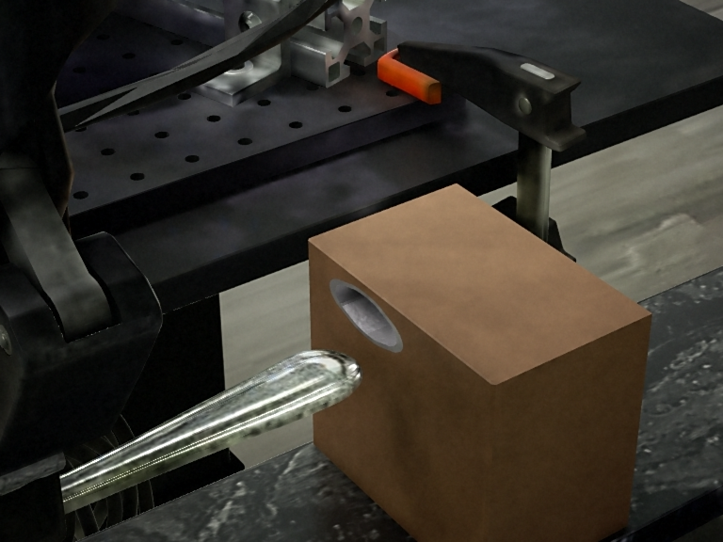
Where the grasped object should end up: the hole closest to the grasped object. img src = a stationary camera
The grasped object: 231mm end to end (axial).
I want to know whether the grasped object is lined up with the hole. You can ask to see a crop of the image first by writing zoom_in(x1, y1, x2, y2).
zoom_in(90, 112, 520, 542)
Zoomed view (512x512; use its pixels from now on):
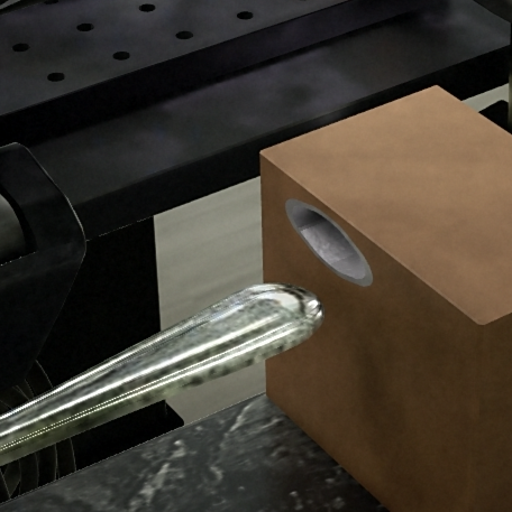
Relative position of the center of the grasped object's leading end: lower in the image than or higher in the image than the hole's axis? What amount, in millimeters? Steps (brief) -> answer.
Leading end at (314, 297), hole at (327, 241)
Gap along the axis ≈ 8.6 mm
Pushed straight in, it lands at (346, 283)
Its miss has a component of 45.8 px toward the bottom of the picture
Scale that way ≈ 4.54 px/mm
Offset = 45.8 / 4.54 = 10.1 mm
=> 10.1 mm lower
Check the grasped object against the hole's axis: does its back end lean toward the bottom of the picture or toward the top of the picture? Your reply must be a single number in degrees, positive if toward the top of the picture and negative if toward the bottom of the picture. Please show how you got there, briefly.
Leading end at (314, 297)
50 mm back along its center line: (115, 387)
If it were straight, that would be at (114, 381)
The difference has a component of 5.0 px toward the bottom of the picture
At about 4.86 px/mm, that's 5.0 / 4.86 = 1.0 mm
Its back end leans asin(1.0 / 50) = 1° that way, so its leading end points toward the top of the picture
=> -1
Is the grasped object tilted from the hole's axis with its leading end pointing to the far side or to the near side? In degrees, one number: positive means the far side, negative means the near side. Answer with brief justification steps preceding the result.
Leading end at (314, 297)
50 mm back along its center line: (115, 387)
If it were straight, that would be at (114, 381)
The difference has a component of 1.4 px to the far side
At about 1.74 px/mm, that's 1.4 / 1.74 = 0.8 mm
Its back end leans asin(0.8 / 50) = 1° that way, so its leading end points to the near side
=> -1
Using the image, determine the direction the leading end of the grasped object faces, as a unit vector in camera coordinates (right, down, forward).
[0.82, -0.34, 0.47]
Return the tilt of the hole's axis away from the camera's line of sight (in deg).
62
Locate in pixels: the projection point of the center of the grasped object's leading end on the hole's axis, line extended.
(295, 255)
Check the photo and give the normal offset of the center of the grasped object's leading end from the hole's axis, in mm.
10.1
